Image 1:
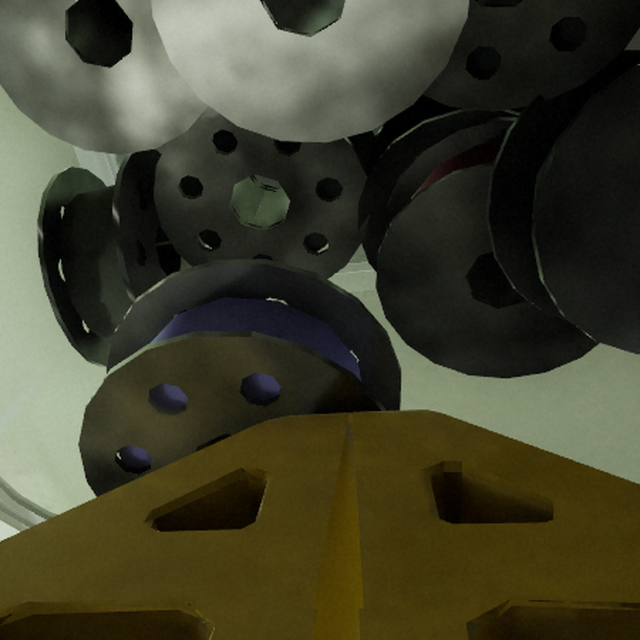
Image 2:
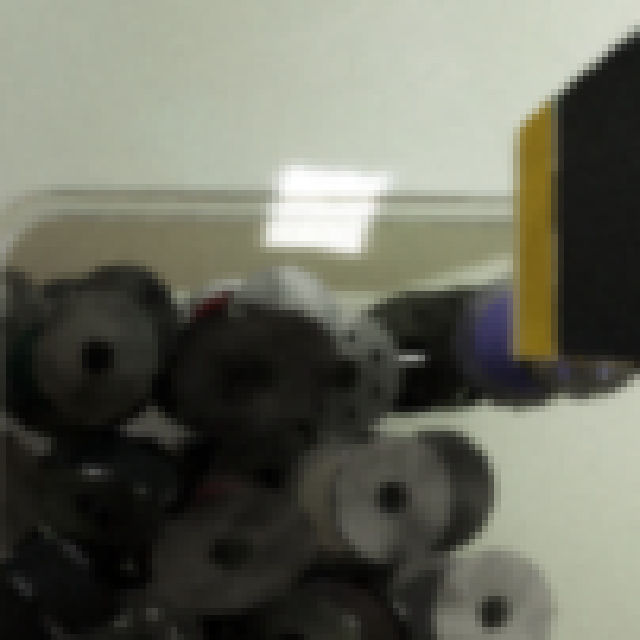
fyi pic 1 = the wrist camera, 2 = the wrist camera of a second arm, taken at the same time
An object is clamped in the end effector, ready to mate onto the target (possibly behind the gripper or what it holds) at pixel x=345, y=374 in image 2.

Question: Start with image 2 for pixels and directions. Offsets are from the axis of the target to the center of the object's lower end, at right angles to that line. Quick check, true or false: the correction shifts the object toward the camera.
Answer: False
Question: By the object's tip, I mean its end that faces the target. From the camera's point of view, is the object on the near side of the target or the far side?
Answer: The near side.
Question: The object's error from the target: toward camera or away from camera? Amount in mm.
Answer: Toward camera, 5 mm.
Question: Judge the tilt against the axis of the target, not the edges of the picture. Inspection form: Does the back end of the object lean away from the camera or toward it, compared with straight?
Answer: The back end leans 4.4° toward the camera.
